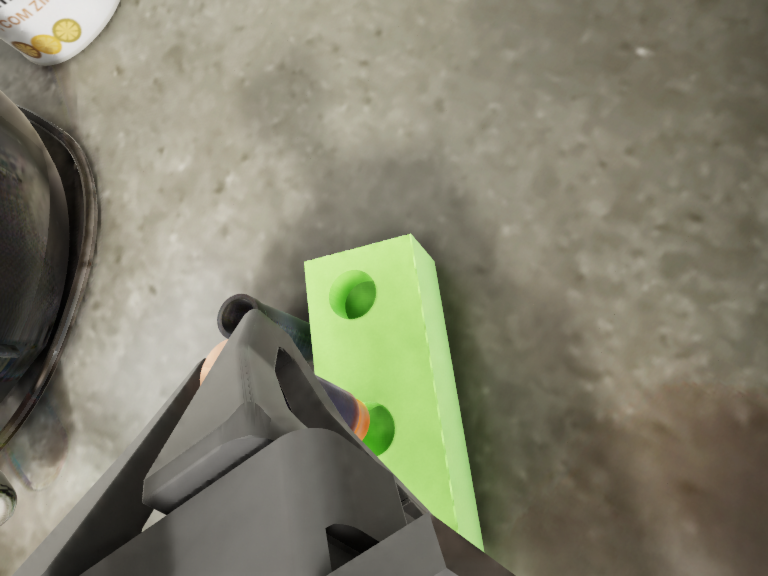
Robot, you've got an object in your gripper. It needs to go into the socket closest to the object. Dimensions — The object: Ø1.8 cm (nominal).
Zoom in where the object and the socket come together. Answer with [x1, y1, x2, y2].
[240, 330, 430, 520]
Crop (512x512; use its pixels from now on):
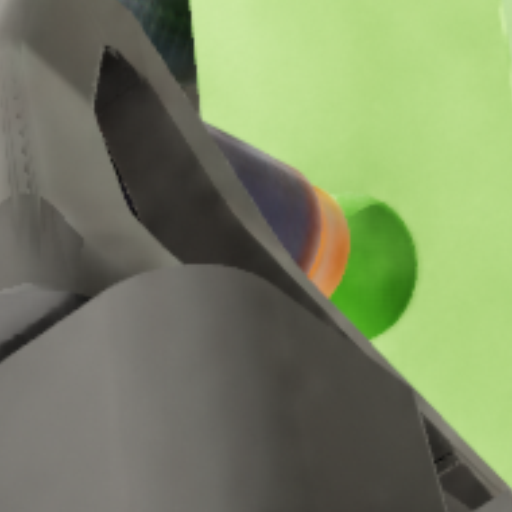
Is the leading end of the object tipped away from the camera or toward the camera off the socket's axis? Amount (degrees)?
toward, 11.6 deg
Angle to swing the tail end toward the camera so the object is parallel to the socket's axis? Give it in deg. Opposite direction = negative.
+11.6
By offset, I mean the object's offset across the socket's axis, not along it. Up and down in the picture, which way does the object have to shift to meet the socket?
Down
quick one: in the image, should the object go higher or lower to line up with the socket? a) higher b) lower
b
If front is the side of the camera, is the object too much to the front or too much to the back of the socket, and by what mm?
Too much to the front, 2.4 mm.
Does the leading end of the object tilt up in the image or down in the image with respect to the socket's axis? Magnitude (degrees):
down, 9.1 deg
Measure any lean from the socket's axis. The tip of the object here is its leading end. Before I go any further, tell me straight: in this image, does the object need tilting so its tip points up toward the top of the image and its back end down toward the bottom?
Yes
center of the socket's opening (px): (347, 267)
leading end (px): (292, 252)
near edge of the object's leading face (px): (350, 257)
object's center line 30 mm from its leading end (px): (139, 185)
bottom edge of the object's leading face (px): (276, 322)
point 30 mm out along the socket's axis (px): (256, 256)
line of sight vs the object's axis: 35.5 deg
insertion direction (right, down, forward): [0.33, 0.26, 0.91]
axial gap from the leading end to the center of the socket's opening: 25.1 mm
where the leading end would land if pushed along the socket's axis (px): (364, 262)
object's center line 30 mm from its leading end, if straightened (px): (178, 237)
